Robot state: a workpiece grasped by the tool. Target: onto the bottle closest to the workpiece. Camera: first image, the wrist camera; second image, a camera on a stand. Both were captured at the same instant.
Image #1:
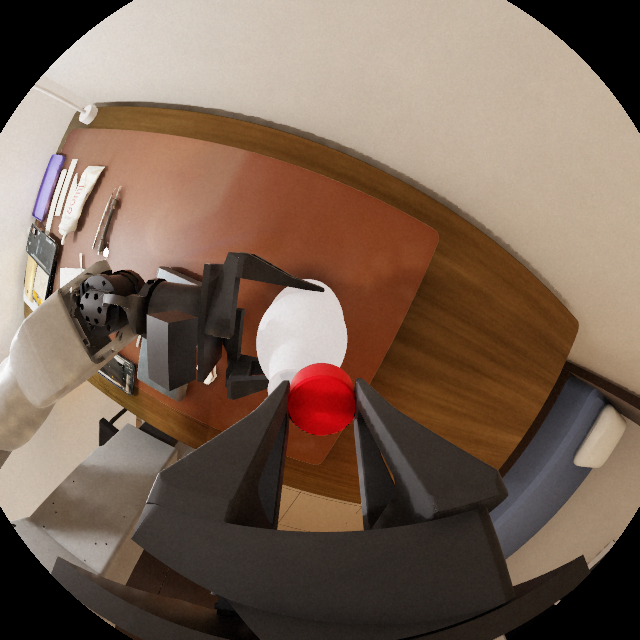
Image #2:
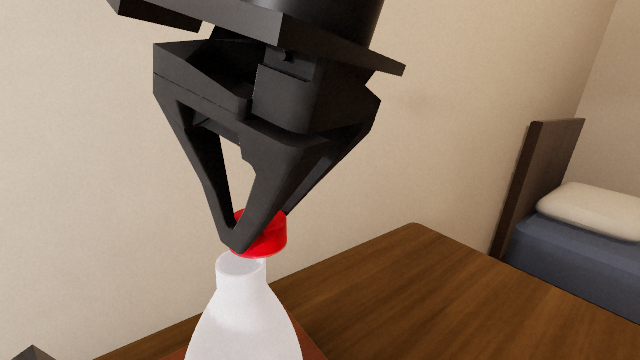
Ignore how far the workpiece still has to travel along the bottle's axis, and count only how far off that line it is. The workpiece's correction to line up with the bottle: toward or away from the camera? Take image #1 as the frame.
Away
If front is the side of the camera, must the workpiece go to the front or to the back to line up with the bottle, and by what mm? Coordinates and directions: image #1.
To the back, 2.3 mm.
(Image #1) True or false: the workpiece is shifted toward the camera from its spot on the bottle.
True
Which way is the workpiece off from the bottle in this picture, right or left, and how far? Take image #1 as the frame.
Right, 14.3 mm
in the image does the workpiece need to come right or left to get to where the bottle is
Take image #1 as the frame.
left
